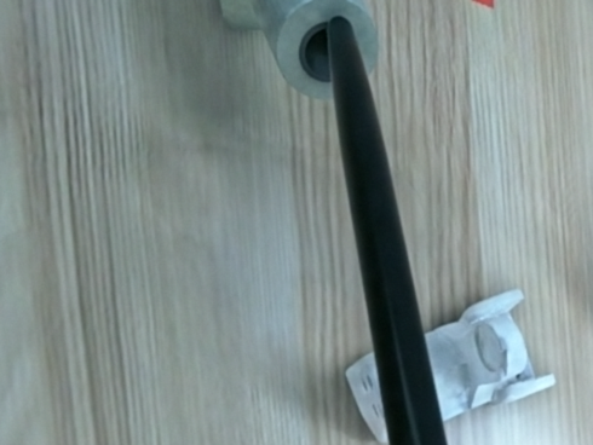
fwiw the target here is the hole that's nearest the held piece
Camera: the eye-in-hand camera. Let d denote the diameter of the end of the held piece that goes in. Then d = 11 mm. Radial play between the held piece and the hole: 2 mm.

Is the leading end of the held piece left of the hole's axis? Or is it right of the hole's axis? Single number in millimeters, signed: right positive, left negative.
+6.0
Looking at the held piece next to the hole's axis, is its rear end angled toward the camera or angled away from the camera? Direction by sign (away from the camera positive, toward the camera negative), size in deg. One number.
-16
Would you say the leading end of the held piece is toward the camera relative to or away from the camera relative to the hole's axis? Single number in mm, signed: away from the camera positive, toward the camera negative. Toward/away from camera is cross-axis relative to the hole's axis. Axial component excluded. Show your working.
Leading end at (339, 26), hole at (329, 53)
Gap along the axis ≈ 0.5 mm
Pushed straight in, it lands at (339, 24)
Its miss has a component of 21.6 px toward the camera
Scale that way ≈ 3.38 px/mm
Offset = 21.6 / 3.38 = 6.4 mm
Final answer: -6.4
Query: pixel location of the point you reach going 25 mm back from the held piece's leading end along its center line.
(350, 85)
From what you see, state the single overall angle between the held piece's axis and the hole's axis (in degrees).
19
